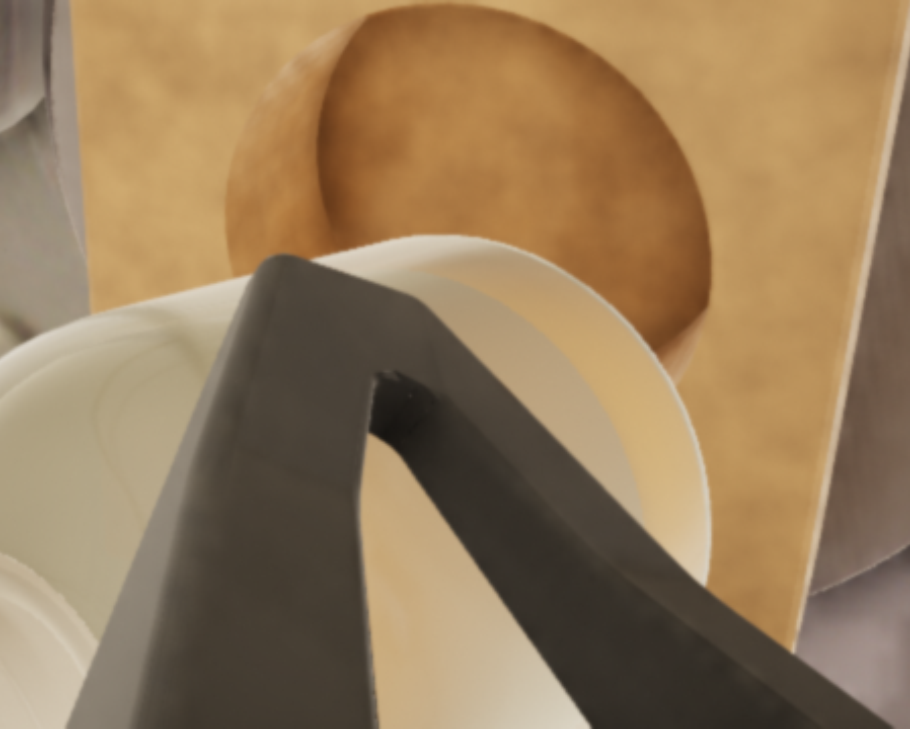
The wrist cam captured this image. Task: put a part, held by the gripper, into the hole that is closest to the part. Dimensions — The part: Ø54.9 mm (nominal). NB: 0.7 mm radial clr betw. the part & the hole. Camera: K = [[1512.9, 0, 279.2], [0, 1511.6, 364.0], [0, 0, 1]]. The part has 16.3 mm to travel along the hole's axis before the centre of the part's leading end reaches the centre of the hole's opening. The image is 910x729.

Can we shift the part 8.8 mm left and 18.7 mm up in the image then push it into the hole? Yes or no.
No. Tilt the part's tail end 14.1 degrees right and 9.5 degrees down in the image, pivoting on its leading end. Then make that move, and guide it straight in.
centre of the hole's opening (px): (452, 256)
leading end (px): (475, 485)
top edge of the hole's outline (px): (466, 3)
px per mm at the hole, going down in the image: 8.3
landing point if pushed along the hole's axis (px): (517, 418)
